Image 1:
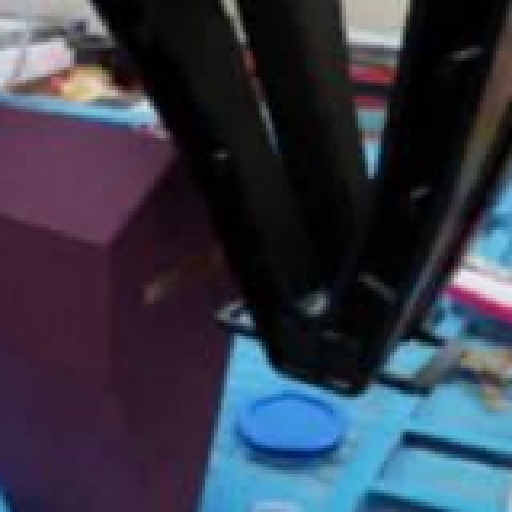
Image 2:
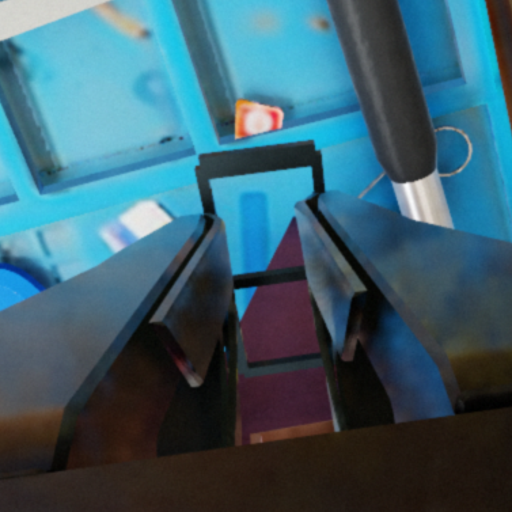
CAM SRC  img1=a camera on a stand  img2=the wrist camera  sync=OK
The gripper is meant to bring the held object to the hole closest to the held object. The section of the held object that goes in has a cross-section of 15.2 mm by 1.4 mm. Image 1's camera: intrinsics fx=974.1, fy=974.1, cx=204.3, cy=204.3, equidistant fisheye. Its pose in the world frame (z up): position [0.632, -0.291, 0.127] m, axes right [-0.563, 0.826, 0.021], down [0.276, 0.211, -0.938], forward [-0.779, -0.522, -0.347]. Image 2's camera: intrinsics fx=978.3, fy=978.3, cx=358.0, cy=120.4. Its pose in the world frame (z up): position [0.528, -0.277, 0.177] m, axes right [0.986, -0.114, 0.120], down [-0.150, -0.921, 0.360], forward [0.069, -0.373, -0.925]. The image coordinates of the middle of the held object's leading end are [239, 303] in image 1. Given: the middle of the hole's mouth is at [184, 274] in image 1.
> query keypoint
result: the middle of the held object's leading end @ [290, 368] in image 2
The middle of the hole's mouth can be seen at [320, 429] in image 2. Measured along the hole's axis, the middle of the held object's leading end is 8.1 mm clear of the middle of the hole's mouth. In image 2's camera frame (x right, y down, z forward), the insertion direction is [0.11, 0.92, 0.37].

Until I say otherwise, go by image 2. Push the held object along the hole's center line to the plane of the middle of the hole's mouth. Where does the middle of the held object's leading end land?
[298, 415]
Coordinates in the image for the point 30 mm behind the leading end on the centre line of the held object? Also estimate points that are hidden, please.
[261, 169]
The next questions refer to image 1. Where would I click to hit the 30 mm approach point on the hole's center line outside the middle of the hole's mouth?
[370, 329]
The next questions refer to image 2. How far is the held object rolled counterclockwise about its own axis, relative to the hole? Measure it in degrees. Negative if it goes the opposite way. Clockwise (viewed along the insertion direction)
-1
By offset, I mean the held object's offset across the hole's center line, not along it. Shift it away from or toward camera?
Toward
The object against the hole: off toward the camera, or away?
away
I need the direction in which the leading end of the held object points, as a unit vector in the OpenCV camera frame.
[0.10, 0.93, 0.37]
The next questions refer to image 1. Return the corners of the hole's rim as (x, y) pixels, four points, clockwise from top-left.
[150, 284], [215, 248], [214, 264], [150, 301]
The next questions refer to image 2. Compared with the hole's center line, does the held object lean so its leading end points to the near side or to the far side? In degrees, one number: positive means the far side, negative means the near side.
0
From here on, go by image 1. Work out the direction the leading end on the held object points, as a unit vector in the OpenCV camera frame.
[-0.82, -0.22, 0.53]
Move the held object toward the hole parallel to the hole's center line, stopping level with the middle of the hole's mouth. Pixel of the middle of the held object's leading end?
[194, 289]
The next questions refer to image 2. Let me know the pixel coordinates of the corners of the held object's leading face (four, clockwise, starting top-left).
[239, 372], [341, 358], [342, 363], [239, 378]
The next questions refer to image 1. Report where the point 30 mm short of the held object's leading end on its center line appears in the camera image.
[428, 364]
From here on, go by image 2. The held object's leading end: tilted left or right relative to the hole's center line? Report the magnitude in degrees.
left, 1 degree
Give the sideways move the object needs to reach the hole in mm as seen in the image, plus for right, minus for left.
+2.6 mm
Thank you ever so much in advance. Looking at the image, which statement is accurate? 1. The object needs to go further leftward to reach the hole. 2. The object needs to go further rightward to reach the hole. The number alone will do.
2
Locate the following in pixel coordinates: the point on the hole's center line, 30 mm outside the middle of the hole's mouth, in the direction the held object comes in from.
[289, 236]
